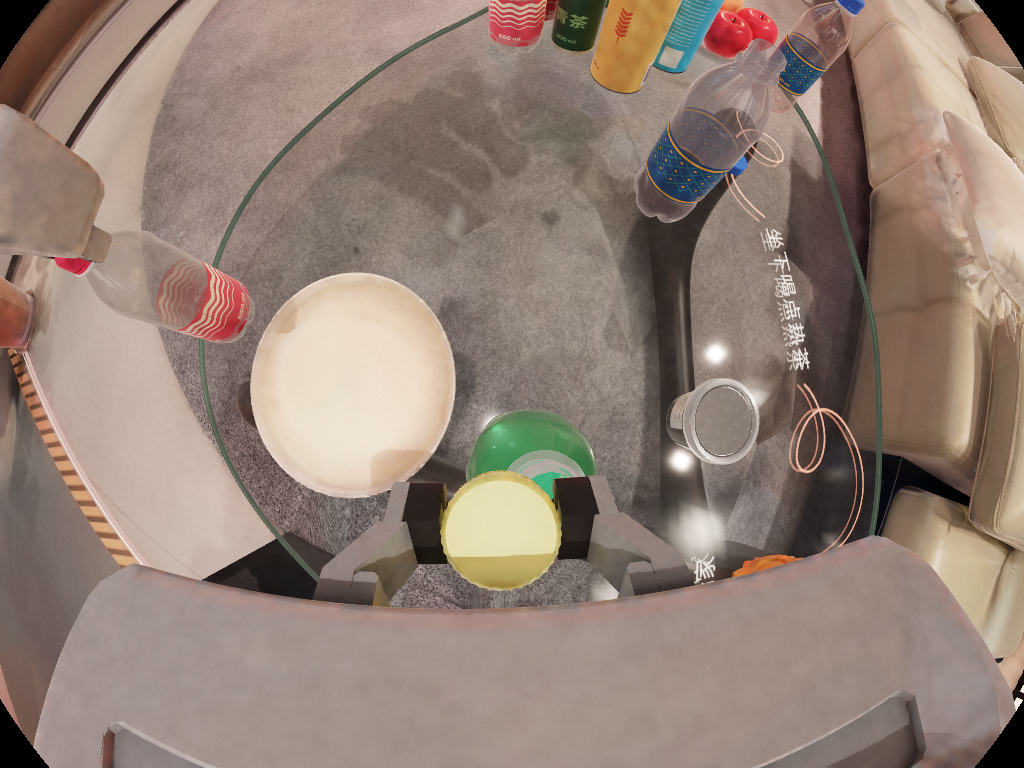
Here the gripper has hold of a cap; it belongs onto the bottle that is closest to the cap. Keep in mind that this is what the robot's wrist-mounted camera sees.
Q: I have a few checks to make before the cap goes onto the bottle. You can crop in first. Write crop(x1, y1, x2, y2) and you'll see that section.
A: crop(350, 400, 630, 680)
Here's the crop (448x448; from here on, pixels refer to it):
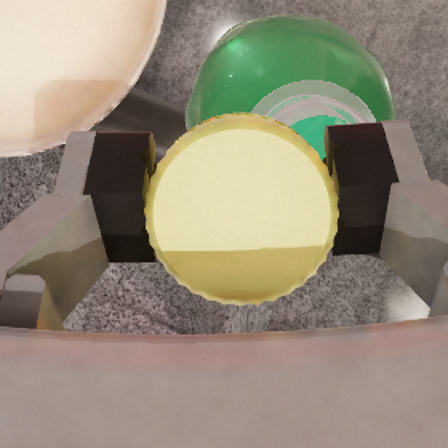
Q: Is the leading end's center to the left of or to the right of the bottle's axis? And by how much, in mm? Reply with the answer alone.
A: Left, 16.3 mm
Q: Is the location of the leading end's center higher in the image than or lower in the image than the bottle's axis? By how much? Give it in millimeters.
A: Lower, 2.1 mm
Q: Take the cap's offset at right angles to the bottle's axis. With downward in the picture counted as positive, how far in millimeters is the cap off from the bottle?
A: +2.1 mm
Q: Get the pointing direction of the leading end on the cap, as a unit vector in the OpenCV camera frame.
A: [-0.03, 0.18, 0.98]
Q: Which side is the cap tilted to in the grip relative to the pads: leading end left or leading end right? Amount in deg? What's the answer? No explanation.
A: 0°
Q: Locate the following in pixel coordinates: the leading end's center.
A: [241, 197]
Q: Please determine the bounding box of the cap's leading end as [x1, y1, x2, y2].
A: [156, 112, 327, 278]
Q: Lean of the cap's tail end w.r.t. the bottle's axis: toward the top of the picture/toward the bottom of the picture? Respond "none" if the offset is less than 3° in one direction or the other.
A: Up
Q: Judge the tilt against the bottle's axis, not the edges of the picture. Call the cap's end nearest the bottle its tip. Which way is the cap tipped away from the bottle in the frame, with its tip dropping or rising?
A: dropping
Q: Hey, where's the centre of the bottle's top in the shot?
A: [320, 167]
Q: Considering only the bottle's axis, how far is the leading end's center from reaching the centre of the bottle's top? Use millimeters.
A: Hard to tell when looking along the axis: about 12 to 27 mm. A look from the side would help.
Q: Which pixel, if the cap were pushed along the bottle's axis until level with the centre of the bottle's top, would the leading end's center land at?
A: [240, 179]
